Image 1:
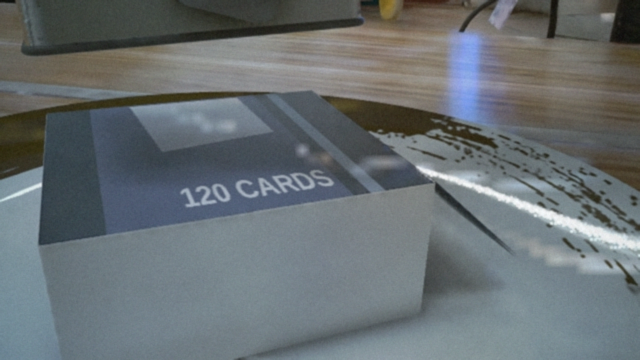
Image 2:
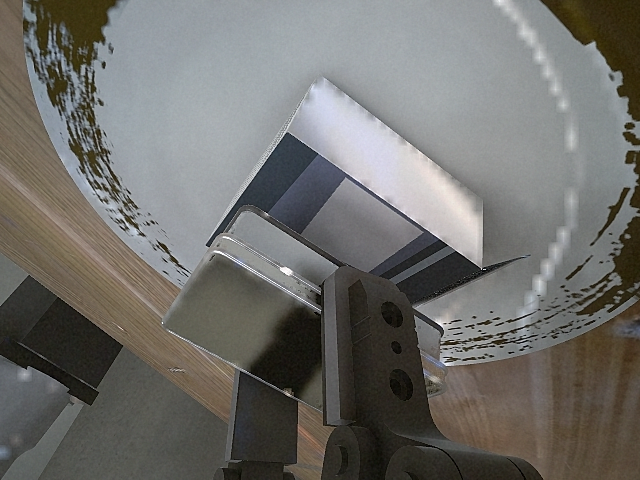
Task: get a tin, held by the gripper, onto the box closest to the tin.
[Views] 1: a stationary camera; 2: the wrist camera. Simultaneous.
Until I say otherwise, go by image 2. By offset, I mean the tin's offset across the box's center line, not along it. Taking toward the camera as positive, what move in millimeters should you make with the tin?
-8.9 mm

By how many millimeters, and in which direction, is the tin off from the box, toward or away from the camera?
8.9 mm toward the camera

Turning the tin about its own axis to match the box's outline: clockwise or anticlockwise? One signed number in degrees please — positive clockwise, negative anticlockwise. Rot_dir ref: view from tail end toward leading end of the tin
+2

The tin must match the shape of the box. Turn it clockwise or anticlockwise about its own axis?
Clockwise

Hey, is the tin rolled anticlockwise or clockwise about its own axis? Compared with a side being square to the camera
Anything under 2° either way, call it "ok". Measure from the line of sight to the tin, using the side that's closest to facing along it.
Clockwise

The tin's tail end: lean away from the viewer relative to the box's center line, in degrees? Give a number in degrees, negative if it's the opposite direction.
-5

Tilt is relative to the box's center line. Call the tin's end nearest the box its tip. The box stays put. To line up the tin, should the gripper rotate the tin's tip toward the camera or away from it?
Rotate the tip 5° toward the camera.
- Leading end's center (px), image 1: (190, 28)
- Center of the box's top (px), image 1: (219, 142)
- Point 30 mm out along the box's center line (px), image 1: (213, 23)
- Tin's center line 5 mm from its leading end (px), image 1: (187, 7)
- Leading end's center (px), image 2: (311, 303)
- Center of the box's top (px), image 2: (329, 257)
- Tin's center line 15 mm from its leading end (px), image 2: (298, 342)
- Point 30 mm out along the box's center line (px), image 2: (307, 323)
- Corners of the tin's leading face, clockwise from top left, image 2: (246, 198), (450, 330), (355, 375), (190, 280)
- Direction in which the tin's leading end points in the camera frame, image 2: [0.25, -0.68, 0.69]
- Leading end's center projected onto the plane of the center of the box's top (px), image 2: (331, 242)
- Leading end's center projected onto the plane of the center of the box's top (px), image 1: (196, 134)

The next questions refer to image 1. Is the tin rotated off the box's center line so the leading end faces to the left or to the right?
Right

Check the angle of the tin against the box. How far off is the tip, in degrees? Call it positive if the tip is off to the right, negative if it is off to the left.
+3°
